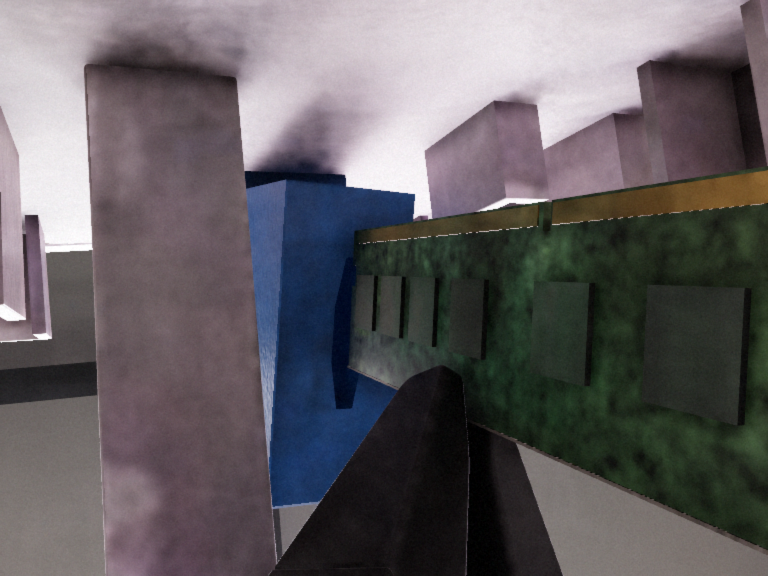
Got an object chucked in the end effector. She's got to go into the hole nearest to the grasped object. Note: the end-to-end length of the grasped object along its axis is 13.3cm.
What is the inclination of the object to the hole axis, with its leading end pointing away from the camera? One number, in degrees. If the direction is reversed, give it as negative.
3

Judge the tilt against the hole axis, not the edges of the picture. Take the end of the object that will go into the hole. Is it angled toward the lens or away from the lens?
Away from the lens

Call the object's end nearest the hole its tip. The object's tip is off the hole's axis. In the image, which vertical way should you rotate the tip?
Up

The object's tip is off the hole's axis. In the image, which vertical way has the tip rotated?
Down

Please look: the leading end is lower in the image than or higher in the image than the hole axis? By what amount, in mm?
Higher, 8 mm

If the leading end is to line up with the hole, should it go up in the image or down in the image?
Down

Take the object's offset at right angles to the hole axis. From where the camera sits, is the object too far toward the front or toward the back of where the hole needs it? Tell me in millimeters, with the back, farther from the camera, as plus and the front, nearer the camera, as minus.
-3 mm

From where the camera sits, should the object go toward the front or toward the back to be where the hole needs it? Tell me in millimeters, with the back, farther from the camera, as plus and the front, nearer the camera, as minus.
+3 mm
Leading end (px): (353, 299)
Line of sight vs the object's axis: 20°
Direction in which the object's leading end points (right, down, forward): [-0.39, -0.03, 0.92]
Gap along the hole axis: 3 mm
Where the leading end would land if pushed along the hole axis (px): (349, 298)
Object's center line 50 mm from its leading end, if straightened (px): (472, 334)
